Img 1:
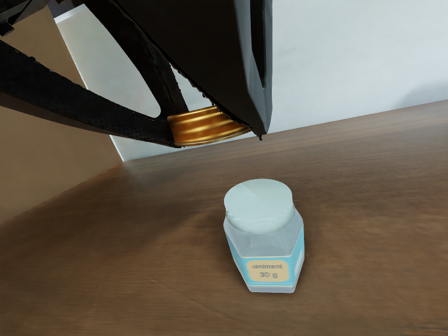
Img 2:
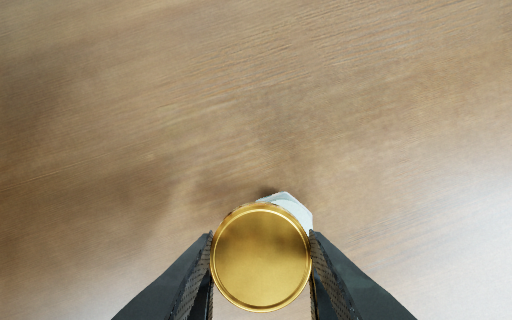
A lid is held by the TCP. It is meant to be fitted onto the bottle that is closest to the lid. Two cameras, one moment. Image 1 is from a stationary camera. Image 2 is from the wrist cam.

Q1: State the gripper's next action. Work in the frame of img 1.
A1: Shift the lid 0.0122 m right and 0.0039 m toward the camera. Then push it straight on.
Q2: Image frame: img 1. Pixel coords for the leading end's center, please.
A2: [217, 132]
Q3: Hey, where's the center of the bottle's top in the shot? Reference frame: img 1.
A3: [256, 194]
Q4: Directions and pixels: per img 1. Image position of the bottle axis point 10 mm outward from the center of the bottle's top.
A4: [253, 177]
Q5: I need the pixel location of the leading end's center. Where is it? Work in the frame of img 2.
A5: [260, 249]
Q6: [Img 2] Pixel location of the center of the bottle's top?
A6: [282, 230]
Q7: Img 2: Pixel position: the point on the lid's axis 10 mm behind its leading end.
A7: [260, 256]
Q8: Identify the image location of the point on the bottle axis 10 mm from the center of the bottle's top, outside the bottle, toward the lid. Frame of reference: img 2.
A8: [284, 233]
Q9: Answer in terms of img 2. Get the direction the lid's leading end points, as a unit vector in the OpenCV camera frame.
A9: [0.01, 0.12, 0.99]
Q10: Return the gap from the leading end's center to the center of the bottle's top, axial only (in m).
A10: 0.0349
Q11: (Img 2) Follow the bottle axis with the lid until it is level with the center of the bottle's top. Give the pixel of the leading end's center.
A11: [260, 233]
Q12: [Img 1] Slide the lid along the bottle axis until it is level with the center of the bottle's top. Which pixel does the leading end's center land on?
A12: [232, 195]
